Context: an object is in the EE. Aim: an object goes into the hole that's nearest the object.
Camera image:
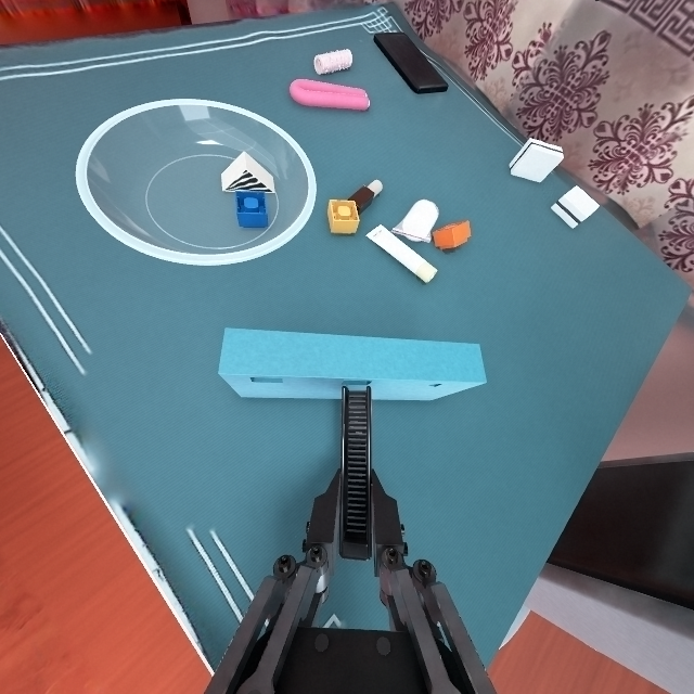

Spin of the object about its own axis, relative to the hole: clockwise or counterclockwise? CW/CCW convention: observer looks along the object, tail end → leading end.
Counterclockwise
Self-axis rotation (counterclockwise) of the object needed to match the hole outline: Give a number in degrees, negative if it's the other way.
-20
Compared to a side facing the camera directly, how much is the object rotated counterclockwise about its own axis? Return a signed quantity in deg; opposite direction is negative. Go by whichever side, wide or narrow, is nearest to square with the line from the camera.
+6
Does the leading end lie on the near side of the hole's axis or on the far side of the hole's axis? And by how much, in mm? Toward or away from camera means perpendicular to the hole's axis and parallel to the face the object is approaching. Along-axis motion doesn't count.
Hard to tell from this view: probably between 10 mm to the near side and 6 mm to the far side. A closer look or another angle would help.
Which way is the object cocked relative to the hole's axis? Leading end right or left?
Right
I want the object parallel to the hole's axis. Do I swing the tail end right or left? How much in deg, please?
2° right
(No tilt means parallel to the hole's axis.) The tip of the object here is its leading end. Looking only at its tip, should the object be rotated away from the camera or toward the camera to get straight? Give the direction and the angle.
Away from the camera, 6°
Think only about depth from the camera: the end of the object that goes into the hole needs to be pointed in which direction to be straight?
Away from the camera
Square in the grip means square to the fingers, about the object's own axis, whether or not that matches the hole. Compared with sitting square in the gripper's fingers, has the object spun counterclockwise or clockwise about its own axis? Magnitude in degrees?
6° counterclockwise
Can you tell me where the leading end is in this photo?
(357, 386)
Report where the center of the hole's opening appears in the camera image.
(356, 382)
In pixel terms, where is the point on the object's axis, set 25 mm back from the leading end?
(356, 422)
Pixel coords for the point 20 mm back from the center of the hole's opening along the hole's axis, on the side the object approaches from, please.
(356, 410)
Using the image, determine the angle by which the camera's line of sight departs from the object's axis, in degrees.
84
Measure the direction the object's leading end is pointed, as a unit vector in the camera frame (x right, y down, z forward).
[0.01, -0.97, 0.25]
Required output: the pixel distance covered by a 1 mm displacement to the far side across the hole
0.3
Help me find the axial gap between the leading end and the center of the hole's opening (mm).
4
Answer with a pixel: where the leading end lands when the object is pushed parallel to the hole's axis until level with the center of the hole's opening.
(357, 381)
